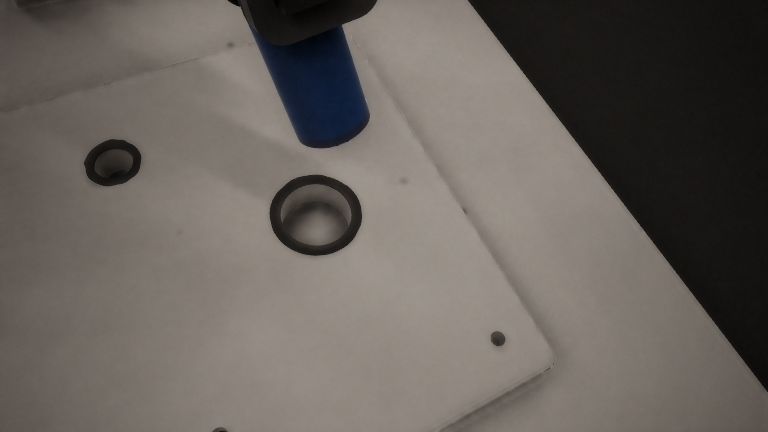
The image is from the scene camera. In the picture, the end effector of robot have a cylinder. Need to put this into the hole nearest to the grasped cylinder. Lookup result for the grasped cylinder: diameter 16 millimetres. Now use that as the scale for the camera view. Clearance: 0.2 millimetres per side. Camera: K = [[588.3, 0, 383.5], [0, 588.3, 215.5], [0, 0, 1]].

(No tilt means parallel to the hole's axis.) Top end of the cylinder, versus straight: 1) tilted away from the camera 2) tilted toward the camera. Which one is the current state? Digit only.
1
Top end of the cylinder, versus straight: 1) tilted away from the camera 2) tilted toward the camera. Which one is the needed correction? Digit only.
2
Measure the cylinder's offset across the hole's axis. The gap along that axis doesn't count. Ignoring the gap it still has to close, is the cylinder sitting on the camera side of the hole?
No
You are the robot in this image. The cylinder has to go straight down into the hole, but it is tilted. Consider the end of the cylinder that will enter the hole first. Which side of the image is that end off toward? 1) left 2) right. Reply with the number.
2
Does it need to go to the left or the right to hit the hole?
left
